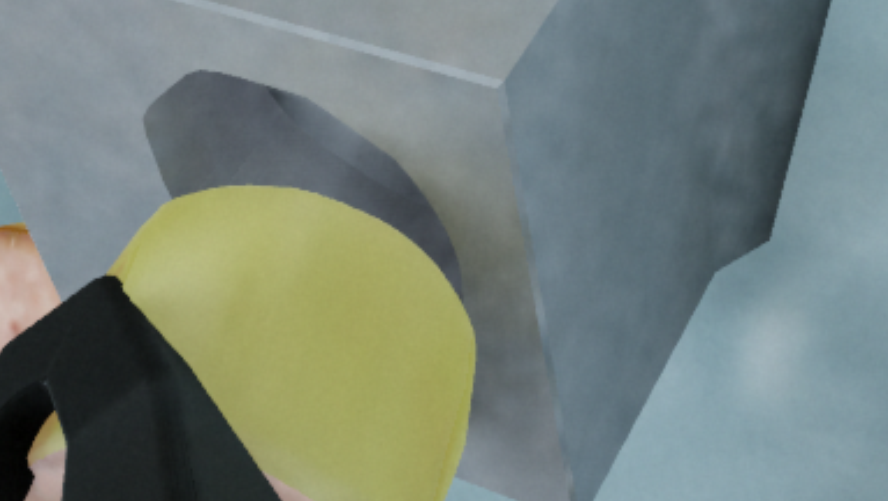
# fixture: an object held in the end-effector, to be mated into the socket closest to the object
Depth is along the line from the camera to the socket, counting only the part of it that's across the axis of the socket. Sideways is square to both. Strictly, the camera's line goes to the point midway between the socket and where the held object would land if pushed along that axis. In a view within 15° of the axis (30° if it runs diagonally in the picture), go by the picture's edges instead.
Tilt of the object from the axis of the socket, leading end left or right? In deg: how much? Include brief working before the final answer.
Leading end at x=308, y=287
10 mm back along its center line: x=280, y=367
If it were straight, that would be at x=256, y=362
The difference has a component of 21.9 px right
At about 10.33 px/mm, that's 21.9 / 10.33 = 2.1 mm
Its back end leans asin(2.1 / 10) = 12° that way, so its leading end points left
Answer: left, 12 deg

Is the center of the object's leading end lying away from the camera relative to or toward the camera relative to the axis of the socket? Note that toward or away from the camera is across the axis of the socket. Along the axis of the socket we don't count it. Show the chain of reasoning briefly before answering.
Leading end at x=308, y=287, socket at x=304, y=212
Gap along the axis ≈ 10.4 mm
Pushed straight in, it lands at x=359, y=213
Its miss has a component of 31.2 px toward the camera
Scale that way ≈ 4.8 px/mm
Offset = 31.2 / 4.8 = 6.5 mm
Answer: toward

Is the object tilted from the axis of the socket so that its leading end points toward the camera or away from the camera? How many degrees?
away, 9 deg
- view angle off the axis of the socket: 60 deg
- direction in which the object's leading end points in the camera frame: [0.26, -0.72, 0.65]
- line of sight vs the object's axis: 55 deg
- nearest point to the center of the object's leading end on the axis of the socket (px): x=253, y=284
